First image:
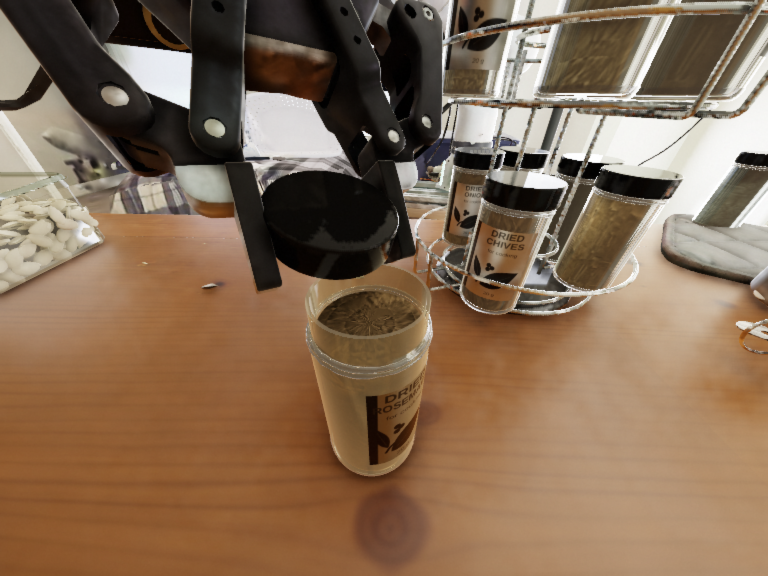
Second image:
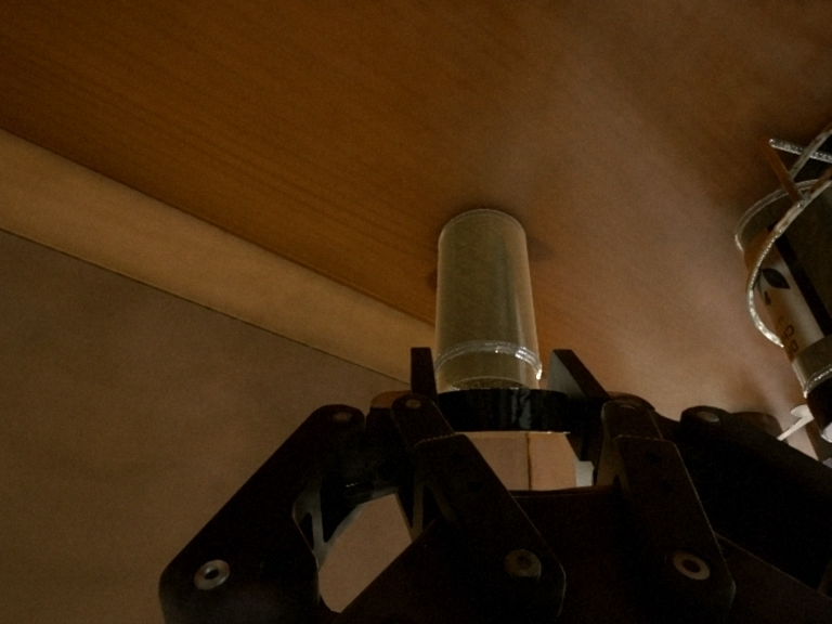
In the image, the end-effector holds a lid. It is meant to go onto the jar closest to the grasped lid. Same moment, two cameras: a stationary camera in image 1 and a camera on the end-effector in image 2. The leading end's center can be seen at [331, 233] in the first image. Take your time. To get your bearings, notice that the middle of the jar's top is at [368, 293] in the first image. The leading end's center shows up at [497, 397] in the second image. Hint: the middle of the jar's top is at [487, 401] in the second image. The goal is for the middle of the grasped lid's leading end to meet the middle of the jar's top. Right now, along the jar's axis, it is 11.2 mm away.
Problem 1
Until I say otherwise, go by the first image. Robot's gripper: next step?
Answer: Swing the lid's back end 10 degrees left and 17 degrees farther from the camera, pivoting on its leading end. Move the lid 11.0 mm right and 23.5 mm closer to the camera. Then guide it straight on.
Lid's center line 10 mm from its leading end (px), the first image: [333, 210]
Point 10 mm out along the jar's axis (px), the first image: [367, 266]
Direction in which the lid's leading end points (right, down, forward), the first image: [-0.23, 0.62, 0.75]
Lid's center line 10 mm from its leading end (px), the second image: [498, 427]
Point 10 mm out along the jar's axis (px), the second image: [488, 425]
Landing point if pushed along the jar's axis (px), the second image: [495, 368]
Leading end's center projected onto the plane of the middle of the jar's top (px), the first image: [334, 260]
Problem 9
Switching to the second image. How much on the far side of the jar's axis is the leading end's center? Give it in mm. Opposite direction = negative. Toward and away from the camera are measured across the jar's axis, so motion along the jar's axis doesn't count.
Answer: -25.8
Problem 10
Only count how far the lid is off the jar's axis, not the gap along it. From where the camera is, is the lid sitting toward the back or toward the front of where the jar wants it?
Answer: front
